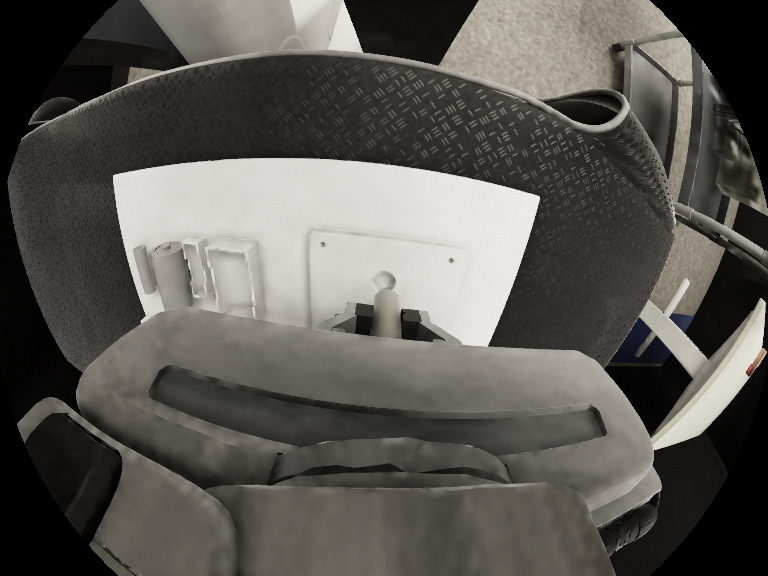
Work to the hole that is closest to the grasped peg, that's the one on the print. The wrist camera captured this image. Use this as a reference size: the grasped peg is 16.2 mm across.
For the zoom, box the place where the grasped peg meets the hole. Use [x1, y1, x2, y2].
[320, 250, 430, 360]
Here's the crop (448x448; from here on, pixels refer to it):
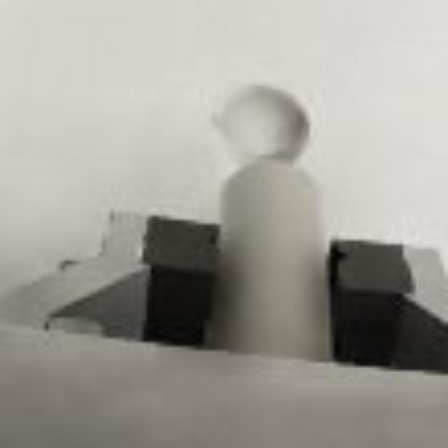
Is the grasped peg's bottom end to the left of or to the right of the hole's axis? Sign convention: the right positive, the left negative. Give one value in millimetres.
2.6
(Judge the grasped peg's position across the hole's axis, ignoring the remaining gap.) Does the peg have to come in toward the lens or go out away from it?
out
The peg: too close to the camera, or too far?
Too close
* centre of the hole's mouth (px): x=259, y=131
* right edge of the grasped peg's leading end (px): x=323, y=207
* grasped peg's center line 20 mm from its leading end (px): x=269, y=281
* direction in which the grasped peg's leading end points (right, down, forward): [0.02, -0.48, 0.87]
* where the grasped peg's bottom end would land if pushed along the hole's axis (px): x=275, y=115
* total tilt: 1°
